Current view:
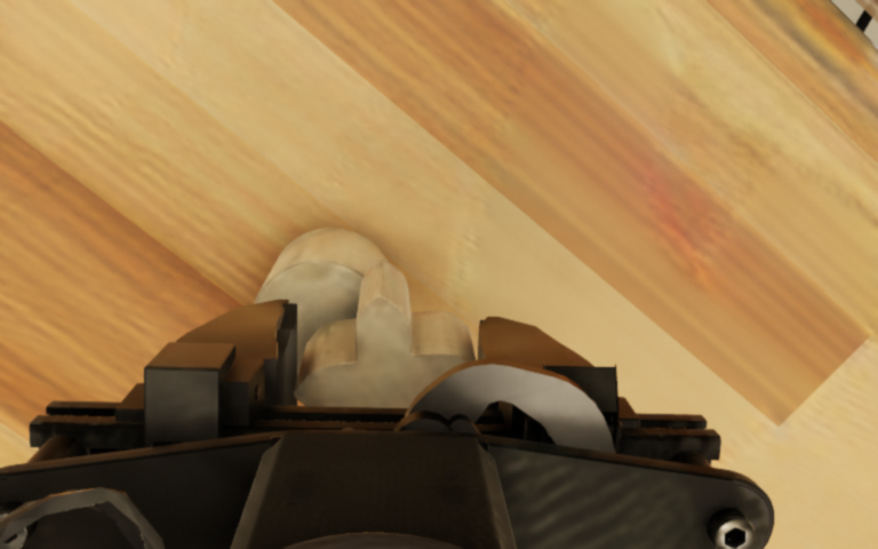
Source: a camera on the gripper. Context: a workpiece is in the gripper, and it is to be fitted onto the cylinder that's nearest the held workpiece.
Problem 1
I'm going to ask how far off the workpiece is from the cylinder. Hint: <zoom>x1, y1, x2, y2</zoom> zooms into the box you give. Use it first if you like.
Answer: <zoom>170, 79, 640, 549</zoom>
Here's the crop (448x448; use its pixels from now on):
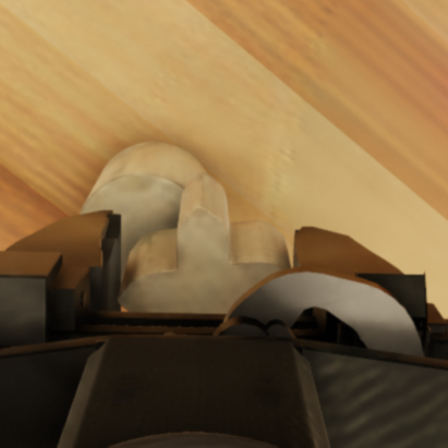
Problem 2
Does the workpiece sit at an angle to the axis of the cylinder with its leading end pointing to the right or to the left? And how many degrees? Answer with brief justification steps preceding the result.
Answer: Leading end at x=207, y=246
20 mm back along its center line: x=206, y=282
If it were straight, that would be at x=204, y=281
The difference has a component of 2.2 px to the right
At about 5.19 px/mm, that's 2.2 / 5.19 = 0.4 mm
Its tail end leans asin(0.4 / 20) = 1° that way, so its leading end points to the left
Final answer: Left, 1 degree
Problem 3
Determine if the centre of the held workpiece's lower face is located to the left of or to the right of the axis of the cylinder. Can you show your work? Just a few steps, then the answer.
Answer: Leading end at x=207, y=246, cylinder at x=143, y=237
Gap along the axis ≈ 2.2 mm
Pushed straight on, it lands at x=207, y=243
Its miss has a component of 64.2 px to the right
Scale that way ≈ 4.64 px/mm
Offset = 64.2 / 4.64 = 13.8 mm
Final answer: Right
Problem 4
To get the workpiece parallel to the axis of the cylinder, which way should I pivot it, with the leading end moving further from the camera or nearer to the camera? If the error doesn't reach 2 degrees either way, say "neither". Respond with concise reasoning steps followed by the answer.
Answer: If it were straight, the workpiece would be seen about 20° from end-on
It's seen about 20° from end-on
Its tail end leans 20 - 20 = 0°
Final answer: neither
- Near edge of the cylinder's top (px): x=155, y=173
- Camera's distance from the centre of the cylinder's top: 19.5 cm
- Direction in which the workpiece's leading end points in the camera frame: [-0.04, -0.28, 0.96]
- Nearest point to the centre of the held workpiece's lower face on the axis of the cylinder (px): x=142, y=240
